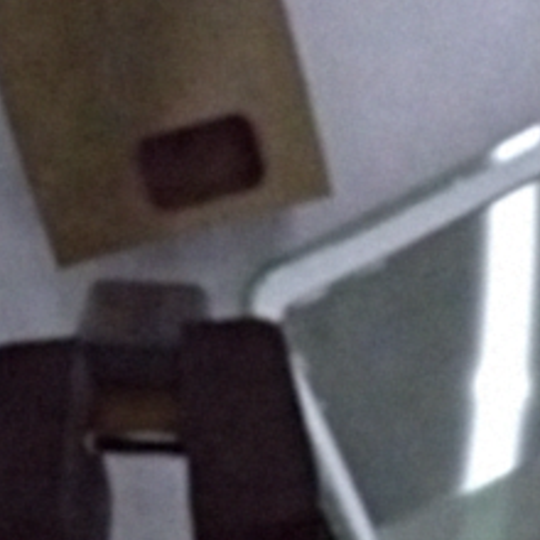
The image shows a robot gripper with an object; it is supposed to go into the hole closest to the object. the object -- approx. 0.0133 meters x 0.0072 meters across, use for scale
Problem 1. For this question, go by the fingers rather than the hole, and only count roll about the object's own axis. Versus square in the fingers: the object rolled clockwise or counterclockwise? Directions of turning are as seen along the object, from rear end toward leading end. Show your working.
Across its leading end, its midline runs from [84, 309] to [210, 316]
Square in the fingers, that would run from [84, 319] to [210, 306]
So it's rolled about 10° clockwise
Answer: Clockwise
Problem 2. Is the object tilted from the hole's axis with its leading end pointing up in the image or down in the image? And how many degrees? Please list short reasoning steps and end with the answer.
Leading end at [147, 312]
20 mm back along its center line: [141, 406]
If it were straight, that would be at [139, 403]
The difference has a component of 3.2 px down in the image
At about 11.0 px/mm, that's 3.2 / 11.0 = 0.3 mm
Its rear end leans asin(0.3 / 20) = 1° that way, so its leading end points up in the image
Answer: Up, 1 degree
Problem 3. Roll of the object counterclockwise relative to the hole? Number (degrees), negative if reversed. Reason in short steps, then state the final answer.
Across its leading end, its midline runs from [84, 309] to [210, 316]
Matched to the hole, that would run from [87, 328] to [208, 296]
So it's rolled about 19° clockwise
Answer: -19
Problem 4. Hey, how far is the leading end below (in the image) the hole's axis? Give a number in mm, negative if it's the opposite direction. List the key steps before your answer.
Leading end at [147, 312], hole at [201, 163]
Gap along the axis ≈ 33.2 mm
Pushed straight in, it lands at [154, 231]
Its miss has a component of 69.2 px down in the image
Scale that way ≈ 6.72 px/mm
Offset = 69.2 / 6.72 = 10.3 mm
Answer: +10.3
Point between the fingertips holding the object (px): [142, 415]
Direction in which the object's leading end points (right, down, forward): [0.07, -0.35, 0.94]
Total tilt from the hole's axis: 1 degree
